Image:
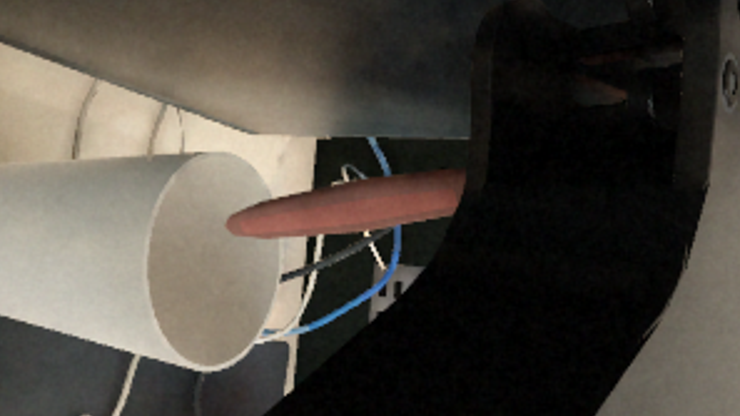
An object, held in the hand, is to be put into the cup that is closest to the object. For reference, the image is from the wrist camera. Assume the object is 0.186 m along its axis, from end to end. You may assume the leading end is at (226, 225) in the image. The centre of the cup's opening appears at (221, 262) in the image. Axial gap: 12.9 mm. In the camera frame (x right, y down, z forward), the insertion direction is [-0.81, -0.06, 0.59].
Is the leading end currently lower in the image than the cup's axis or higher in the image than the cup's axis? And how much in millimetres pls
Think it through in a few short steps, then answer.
Leading end at (226, 225), cup at (221, 262)
Gap along the axis ≈ 12.9 mm
Pushed straight in, it lands at (195, 224)
Its miss has a component of 36.0 px up in the image
Scale that way ≈ 3.04 px/mm
Offset = 36.0 / 3.04 = 11.8 mm
Final answer: 11.8 mm higher
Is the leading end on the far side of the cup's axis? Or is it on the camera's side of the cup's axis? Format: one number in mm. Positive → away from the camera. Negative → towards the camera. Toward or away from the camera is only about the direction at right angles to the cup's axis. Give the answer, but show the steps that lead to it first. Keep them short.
Leading end at (226, 225), cup at (221, 262)
Gap along the axis ≈ 12.9 mm
Pushed straight in, it lands at (195, 224)
Its miss has a component of 29.5 px towards the camera
Scale that way ≈ 1.95 px/mm
Offset = 29.5 / 1.95 = 15.1 mm
Final answer: -15.1
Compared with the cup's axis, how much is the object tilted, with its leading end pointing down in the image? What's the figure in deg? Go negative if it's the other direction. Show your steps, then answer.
Leading end at (226, 225)
50 mm back along its center line: (376, 203)
If it were straight, that would be at (376, 234)
The difference has a component of 31.3 px up in the image
At about 3.81 px/mm, that's 31.3 / 3.81 = 8.2 mm
Its back end leans asin(8.2 / 50) = 9° that way, so its leading end points down in the image
Final answer: 9
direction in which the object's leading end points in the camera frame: [-0.81, 0.10, 0.58]
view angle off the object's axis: 52°
